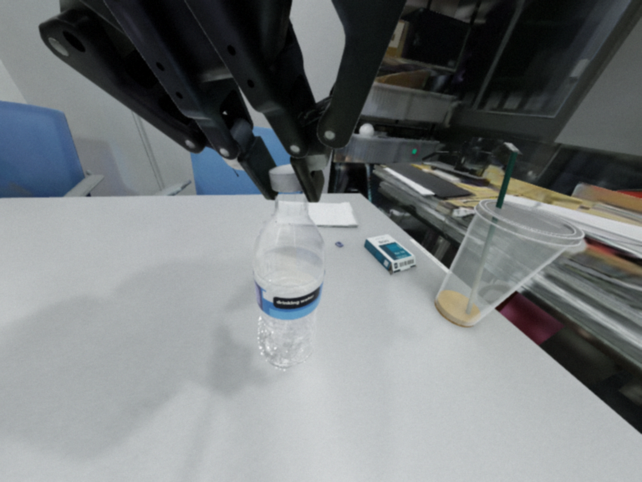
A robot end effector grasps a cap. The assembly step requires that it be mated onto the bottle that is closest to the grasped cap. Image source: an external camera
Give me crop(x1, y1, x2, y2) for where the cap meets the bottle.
crop(240, 130, 340, 230)
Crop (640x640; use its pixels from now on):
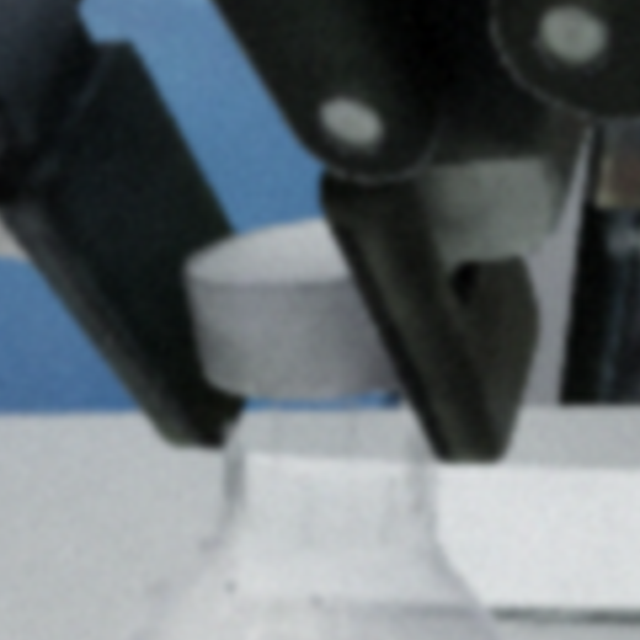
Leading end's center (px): (341, 358)
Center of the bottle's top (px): (330, 440)
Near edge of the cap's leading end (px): (339, 401)
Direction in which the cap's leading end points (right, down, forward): [0.08, 0.84, 0.53]
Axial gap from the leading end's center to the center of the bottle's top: 8.3 mm
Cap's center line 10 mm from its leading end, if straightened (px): (344, 265)
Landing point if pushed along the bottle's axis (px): (339, 430)
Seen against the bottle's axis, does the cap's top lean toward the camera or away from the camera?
Away
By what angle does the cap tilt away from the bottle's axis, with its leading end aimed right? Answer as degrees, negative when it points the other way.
10
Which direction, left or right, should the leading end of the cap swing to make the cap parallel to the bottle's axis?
Left
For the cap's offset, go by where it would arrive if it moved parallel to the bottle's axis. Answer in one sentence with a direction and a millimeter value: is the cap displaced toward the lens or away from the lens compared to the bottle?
It is displaced 3.0 mm away from the lens.
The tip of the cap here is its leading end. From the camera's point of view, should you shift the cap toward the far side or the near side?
The near side
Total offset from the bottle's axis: 3.2 mm
